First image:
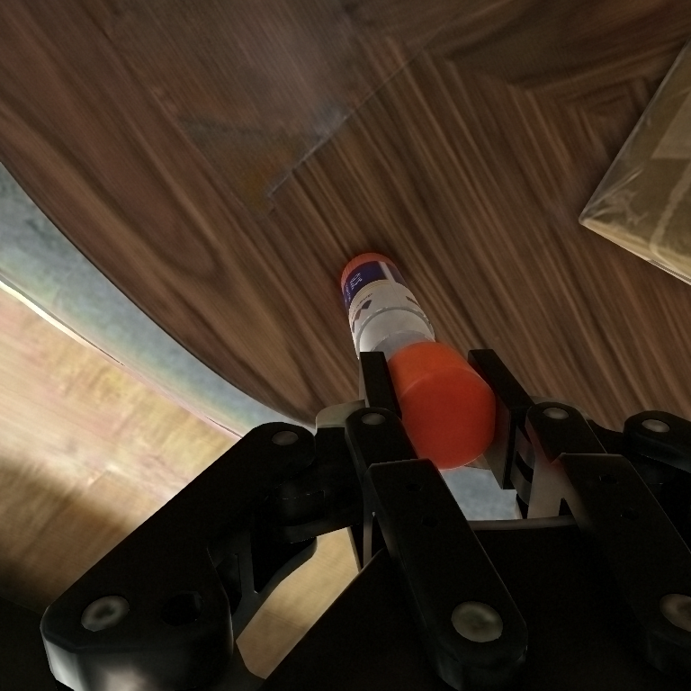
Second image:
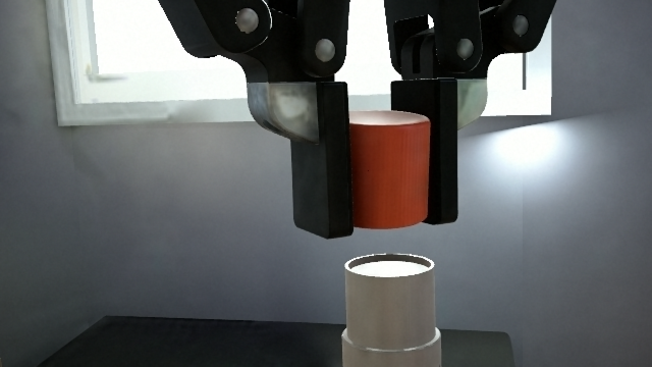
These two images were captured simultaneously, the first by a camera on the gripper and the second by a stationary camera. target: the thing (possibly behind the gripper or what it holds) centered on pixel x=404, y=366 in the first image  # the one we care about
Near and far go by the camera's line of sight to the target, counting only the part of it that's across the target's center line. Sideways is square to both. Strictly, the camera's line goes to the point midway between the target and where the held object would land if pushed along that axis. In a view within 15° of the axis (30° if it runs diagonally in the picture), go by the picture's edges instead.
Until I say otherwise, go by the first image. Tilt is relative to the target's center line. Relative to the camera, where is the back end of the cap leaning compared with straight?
Toward the camera
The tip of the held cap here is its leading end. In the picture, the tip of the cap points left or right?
left
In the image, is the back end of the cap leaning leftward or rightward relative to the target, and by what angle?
Rightward, 3°
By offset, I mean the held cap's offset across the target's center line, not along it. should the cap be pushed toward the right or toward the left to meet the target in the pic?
toward the left
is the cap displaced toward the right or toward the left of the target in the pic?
toward the right
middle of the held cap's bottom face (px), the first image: [425, 387]
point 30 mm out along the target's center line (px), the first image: [423, 413]
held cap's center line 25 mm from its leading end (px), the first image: [446, 420]
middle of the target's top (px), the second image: [389, 264]
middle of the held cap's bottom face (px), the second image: [375, 213]
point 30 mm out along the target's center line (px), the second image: [386, 152]
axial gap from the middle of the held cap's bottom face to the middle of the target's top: 14.2 mm
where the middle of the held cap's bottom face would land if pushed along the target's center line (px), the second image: [377, 266]
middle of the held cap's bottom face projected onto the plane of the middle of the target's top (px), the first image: [416, 367]
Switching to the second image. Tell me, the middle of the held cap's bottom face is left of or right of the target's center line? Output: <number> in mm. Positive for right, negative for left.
-3.2
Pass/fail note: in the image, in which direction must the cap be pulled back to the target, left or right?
Right
